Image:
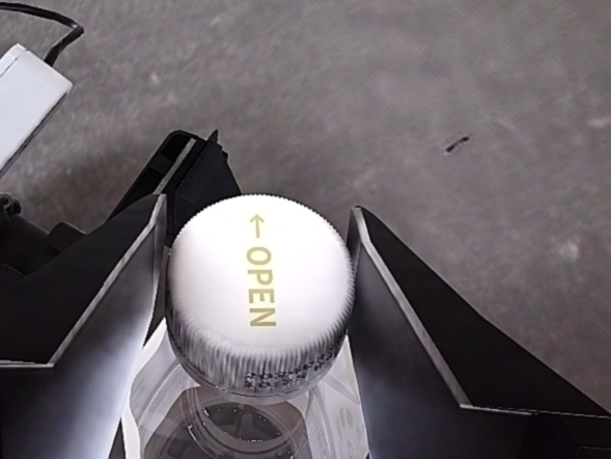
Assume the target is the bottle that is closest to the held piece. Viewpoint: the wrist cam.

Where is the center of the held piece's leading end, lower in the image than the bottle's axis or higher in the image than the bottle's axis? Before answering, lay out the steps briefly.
Bottom at [255, 317], bottle at [255, 374]
Gap along the axis ≈ 31.9 mm
Pushed straight on, it lands at [246, 362]
Its miss has a component of 11.6 px up in the image
Scale that way ≈ 5.2 px/mm
Offset = 11.6 / 5.2 = 2.2 mm
Answer: higher
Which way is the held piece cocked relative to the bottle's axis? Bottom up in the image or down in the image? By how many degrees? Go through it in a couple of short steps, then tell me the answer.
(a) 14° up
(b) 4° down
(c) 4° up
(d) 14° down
Bottom at [255, 317]
10 mm back along its center line: [259, 285]
If it were straight, that would be at [258, 299]
The difference has a component of 14.7 px up in the image
At about 6.24 px/mm, that's 14.7 / 6.24 = 2.4 mm
Its top leans asin(2.4 / 10) = 14° that way, so its bottom points down in the image
Answer: d
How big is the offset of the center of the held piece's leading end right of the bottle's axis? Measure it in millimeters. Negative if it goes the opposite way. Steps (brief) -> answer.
Bottom at [255, 317], bottle at [255, 374]
Gap along the axis ≈ 31.9 mm
Pushed straight on, it lands at [246, 362]
Its miss has a component of 9.1 px left
Scale that way ≈ 4.96 px/mm
Offset = 9.1 / 4.96 = 1.8 mm
Answer: -1.8
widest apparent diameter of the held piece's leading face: 178 px
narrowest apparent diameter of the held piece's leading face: 161 px
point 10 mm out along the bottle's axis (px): [258, 362]
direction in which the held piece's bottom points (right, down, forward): [-0.07, 0.74, 0.67]
